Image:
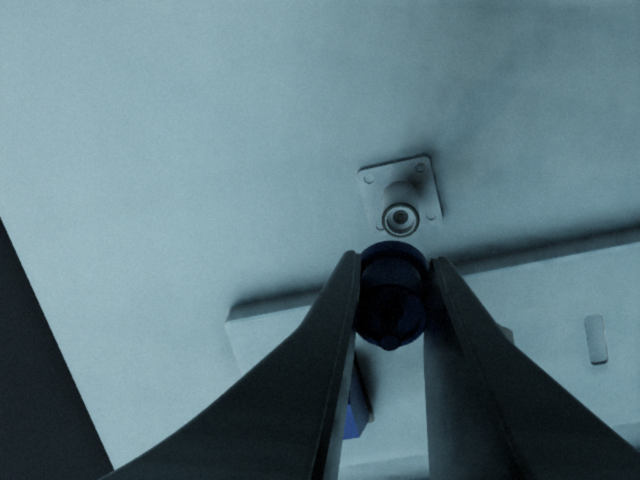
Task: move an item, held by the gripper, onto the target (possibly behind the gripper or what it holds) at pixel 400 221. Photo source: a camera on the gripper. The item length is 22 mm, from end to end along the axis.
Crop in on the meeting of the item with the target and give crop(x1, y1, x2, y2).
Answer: crop(290, 170, 490, 370)
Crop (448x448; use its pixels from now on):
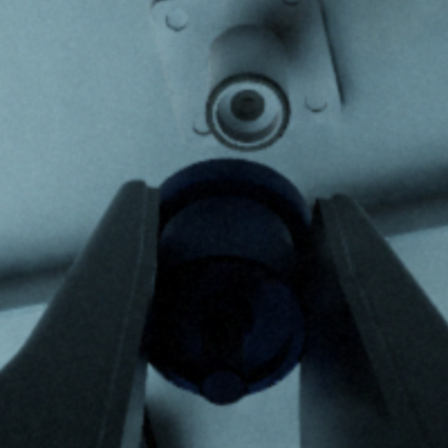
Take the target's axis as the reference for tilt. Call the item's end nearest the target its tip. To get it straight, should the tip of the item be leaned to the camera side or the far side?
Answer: Lean it 6° to the far side.
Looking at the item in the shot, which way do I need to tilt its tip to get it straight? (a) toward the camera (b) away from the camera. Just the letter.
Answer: b
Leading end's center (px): x=226, y=228
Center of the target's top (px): x=247, y=114
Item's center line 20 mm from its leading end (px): x=223, y=369
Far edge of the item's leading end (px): x=226, y=300
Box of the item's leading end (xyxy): [141, 154, 313, 300]
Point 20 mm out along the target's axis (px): x=248, y=199
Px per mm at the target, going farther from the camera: 9.4
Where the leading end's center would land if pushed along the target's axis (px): x=228, y=113
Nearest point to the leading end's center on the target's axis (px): x=248, y=230
